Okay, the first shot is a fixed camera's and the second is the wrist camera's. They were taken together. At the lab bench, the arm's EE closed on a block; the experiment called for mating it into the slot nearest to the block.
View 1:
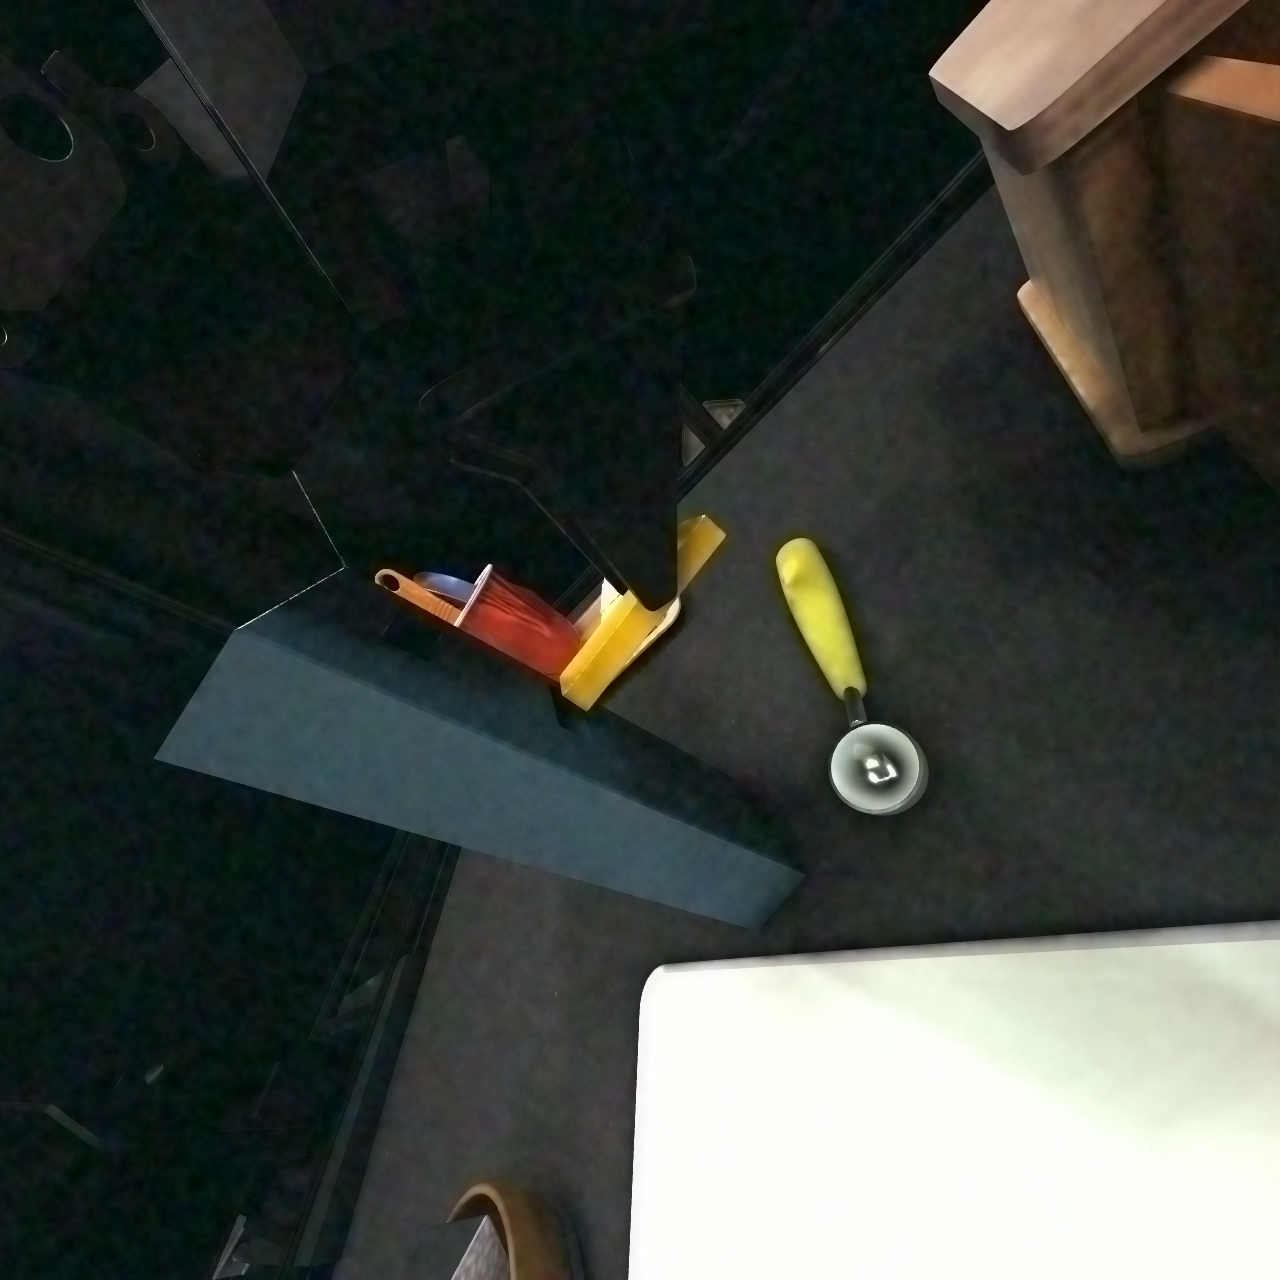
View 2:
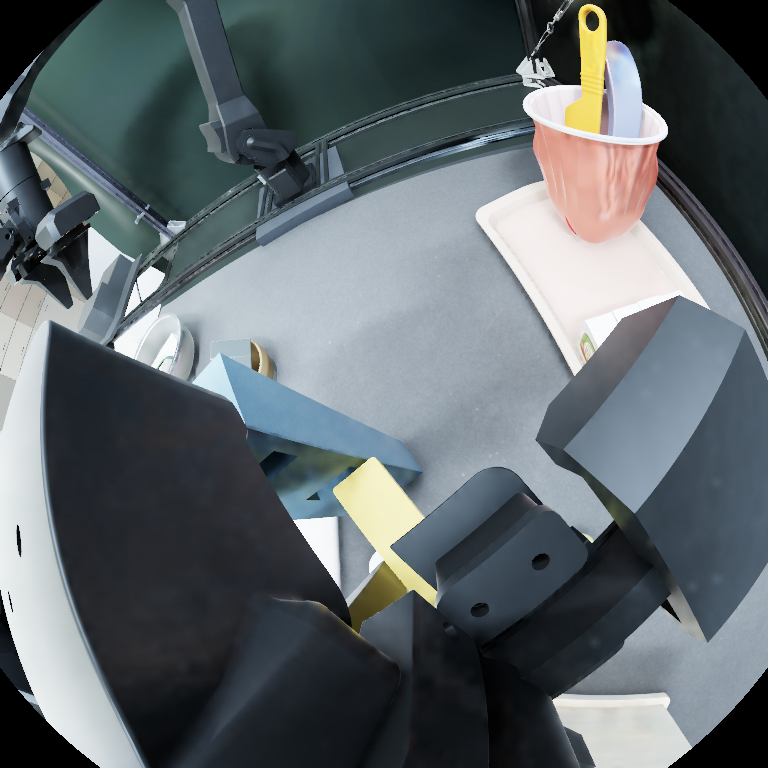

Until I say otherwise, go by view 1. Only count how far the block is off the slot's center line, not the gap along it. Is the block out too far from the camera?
Yes
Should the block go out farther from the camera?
No
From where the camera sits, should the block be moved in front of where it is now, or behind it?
in front
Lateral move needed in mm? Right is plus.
3.0 mm
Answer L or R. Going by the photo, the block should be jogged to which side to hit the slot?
R
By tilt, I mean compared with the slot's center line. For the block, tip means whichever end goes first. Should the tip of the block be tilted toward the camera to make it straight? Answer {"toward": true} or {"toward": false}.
{"toward": false}
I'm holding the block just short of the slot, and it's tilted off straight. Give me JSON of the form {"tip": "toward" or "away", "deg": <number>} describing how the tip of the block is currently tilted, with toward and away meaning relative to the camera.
{"tip": "toward", "deg": 5}
